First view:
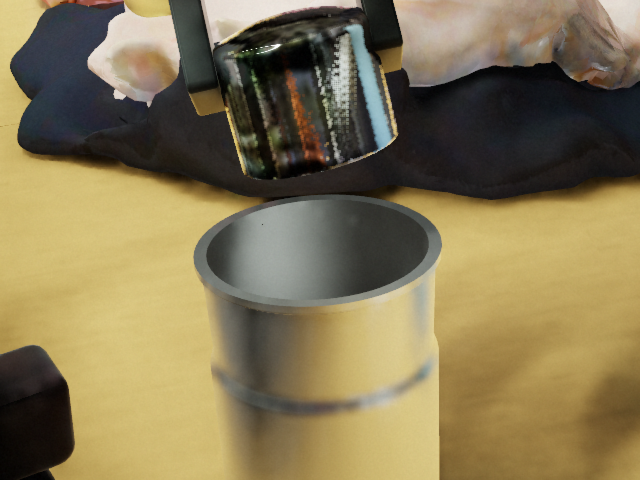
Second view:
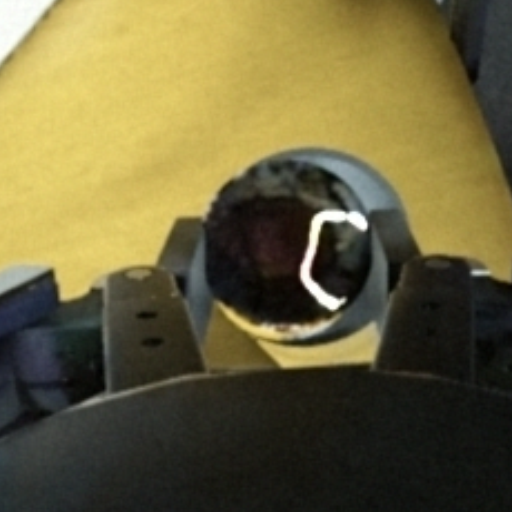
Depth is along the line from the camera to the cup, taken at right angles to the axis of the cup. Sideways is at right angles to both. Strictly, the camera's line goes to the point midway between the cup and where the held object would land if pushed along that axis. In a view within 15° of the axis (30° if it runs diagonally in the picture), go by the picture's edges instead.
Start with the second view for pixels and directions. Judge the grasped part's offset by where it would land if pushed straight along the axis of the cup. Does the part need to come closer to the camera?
No.
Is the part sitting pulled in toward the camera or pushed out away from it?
Pulled in toward the camera, 9 mm.
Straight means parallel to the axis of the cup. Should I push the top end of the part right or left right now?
Left
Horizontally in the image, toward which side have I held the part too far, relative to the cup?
The left.
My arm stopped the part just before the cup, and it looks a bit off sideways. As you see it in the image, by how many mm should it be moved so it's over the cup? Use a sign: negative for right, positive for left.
-7 mm
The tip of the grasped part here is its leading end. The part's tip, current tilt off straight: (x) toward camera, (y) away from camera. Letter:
y
